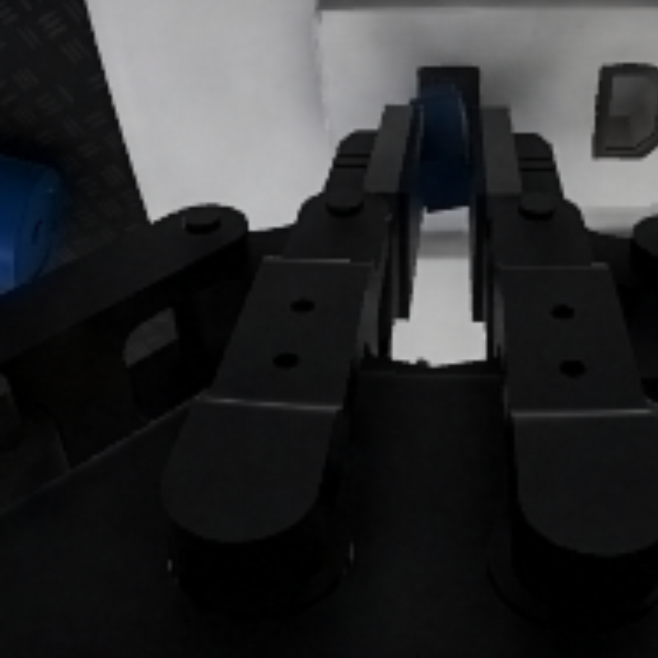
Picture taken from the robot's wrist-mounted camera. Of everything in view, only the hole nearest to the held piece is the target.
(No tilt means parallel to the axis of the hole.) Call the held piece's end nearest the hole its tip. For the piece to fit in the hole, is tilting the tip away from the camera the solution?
No

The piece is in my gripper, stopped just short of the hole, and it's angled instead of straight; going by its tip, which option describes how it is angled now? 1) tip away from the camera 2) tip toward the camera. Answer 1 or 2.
1

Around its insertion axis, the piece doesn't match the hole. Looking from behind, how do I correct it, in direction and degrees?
Clockwise by 11°

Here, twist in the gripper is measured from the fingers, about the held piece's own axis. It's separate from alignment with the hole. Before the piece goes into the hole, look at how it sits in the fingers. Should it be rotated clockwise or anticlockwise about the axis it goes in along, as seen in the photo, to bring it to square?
It should be rotated clockwise.

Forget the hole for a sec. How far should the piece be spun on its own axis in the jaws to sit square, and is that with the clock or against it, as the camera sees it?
13 degrees with the clock

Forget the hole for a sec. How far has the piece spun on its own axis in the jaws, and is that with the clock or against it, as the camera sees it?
13 degrees against the clock
